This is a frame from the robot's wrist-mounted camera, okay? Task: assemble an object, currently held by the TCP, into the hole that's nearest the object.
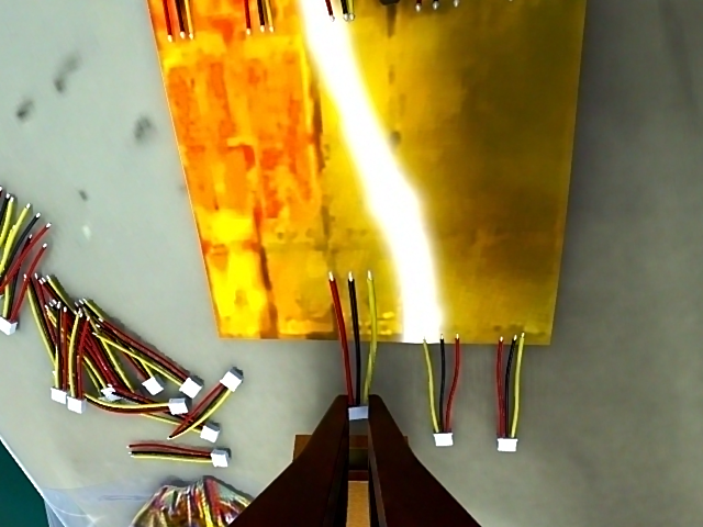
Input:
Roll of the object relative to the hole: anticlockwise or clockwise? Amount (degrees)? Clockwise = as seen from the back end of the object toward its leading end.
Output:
7° anticlockwise

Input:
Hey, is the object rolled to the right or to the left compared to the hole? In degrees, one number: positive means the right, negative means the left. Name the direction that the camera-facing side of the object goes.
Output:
+7

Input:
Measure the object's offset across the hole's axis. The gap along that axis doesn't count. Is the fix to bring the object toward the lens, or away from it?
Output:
Toward the lens, 4.8 mm.

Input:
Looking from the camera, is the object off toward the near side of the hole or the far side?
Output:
Far side

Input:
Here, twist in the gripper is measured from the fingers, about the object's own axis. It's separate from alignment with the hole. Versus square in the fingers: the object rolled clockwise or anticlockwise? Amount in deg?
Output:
9° anticlockwise

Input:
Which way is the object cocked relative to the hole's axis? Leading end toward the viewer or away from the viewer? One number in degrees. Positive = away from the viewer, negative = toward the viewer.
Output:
+1

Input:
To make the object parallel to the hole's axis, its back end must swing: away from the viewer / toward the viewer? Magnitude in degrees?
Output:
1° away

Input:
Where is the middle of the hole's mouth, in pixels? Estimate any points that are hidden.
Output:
(355, 459)

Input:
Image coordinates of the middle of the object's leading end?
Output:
(357, 415)

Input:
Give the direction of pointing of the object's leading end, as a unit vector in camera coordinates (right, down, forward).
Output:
[-0.01, 0.78, 0.62]

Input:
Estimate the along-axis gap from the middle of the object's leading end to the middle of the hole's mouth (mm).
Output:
14.9

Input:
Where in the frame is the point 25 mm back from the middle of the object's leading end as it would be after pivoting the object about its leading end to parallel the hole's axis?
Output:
(361, 356)

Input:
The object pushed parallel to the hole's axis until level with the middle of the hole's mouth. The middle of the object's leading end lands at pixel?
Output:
(355, 443)
